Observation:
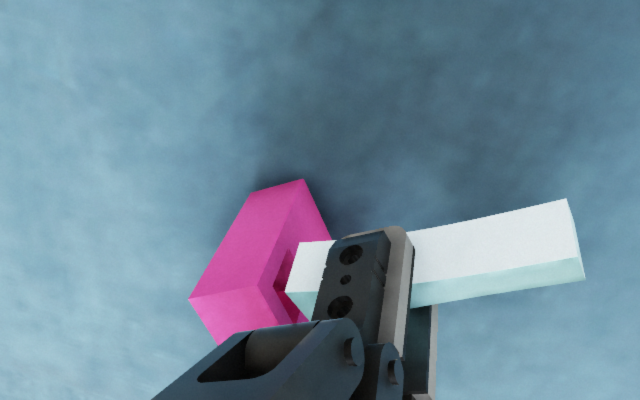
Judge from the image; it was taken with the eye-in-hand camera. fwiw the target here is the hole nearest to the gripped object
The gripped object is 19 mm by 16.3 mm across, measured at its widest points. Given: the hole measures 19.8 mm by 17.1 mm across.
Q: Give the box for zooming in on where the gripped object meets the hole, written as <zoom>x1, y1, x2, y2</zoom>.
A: <zoom>180, 30, 550, 400</zoom>
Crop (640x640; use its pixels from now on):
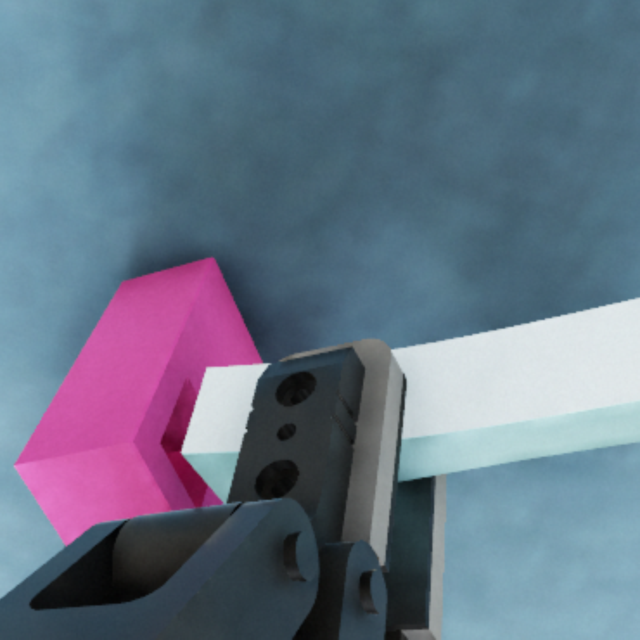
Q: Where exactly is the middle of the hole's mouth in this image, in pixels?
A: (193, 442)
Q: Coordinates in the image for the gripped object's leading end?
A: (217, 437)
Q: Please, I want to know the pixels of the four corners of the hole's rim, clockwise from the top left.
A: (187, 375), (221, 442), (199, 514), (159, 442)
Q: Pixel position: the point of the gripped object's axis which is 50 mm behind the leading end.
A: (496, 385)
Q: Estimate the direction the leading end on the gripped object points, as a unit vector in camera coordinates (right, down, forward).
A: [-0.86, 0.23, 0.46]
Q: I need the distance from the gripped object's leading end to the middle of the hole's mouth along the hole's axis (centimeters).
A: 0.8 cm
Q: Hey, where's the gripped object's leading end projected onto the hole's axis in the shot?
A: (231, 435)
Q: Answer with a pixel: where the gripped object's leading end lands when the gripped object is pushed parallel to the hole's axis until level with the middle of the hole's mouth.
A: (177, 445)
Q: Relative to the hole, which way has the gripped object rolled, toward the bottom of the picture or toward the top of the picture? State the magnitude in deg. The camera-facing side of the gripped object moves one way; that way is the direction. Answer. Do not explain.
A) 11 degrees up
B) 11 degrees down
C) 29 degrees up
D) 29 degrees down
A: B
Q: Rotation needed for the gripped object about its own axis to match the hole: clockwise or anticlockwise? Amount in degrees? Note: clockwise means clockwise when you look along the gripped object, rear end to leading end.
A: Clockwise, 11 degrees
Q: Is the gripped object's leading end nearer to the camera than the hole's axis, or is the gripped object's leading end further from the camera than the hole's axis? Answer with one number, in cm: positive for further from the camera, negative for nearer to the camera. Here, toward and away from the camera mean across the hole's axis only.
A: -0.6
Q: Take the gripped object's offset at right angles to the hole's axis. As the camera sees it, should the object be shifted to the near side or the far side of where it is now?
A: the far side
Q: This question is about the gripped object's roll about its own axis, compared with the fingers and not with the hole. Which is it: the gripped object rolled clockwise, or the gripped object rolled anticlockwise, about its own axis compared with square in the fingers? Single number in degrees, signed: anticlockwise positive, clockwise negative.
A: 0
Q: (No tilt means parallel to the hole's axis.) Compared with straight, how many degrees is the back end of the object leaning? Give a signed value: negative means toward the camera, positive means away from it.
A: -7°
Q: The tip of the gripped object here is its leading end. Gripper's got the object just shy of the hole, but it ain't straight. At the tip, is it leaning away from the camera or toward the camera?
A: Away
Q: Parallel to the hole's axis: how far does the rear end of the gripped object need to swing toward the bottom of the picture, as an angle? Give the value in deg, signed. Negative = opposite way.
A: 0
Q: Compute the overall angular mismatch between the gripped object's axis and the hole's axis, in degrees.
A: 7 degrees
